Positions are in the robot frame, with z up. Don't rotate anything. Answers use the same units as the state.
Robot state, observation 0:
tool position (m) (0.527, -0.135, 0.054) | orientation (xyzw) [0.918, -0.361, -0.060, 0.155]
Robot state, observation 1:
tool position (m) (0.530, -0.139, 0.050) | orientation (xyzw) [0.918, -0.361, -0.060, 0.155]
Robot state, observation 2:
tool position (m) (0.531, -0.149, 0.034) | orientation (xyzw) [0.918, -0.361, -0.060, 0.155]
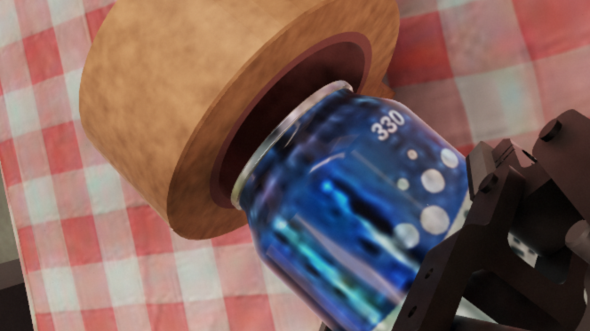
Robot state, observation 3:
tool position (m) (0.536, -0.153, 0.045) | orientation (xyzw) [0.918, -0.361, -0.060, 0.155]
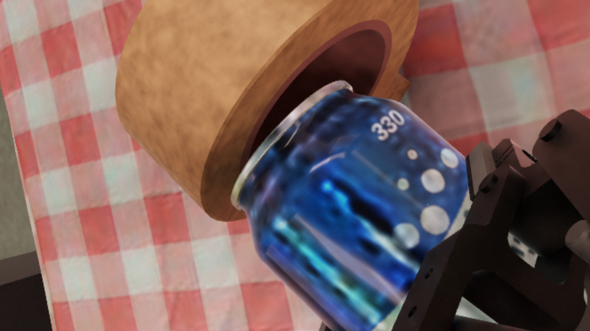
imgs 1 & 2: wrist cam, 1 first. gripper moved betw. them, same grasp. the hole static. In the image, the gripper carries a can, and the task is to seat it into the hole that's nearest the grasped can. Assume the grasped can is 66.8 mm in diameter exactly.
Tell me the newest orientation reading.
[0.918, -0.361, -0.060, 0.155]

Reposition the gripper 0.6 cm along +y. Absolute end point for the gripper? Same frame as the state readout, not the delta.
(0.536, -0.147, 0.045)
